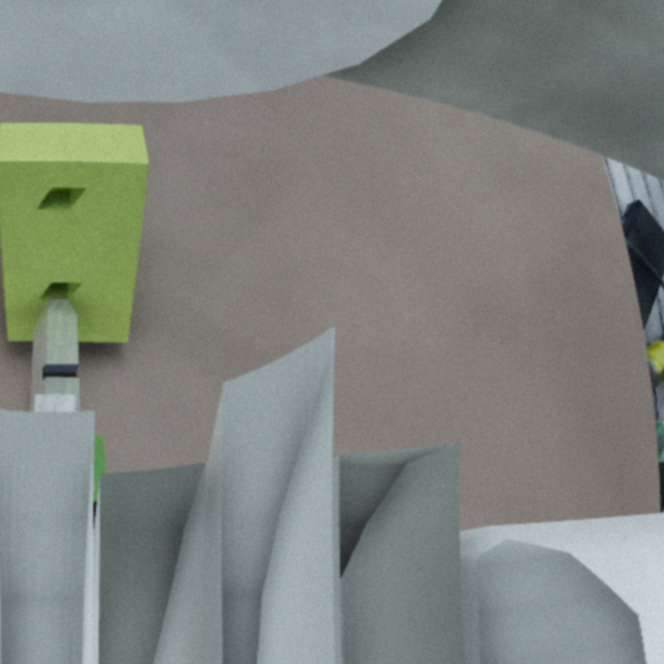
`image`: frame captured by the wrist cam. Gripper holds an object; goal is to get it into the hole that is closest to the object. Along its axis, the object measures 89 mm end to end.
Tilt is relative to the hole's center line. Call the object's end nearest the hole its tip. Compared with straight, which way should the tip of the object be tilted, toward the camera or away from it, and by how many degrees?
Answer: Toward the camera, 7°

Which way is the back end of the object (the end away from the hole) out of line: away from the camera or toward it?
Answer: Toward it

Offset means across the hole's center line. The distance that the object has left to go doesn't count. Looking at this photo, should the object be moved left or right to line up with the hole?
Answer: It should be moved right.

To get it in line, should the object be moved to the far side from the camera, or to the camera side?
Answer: To the camera side, 4.9 mm.
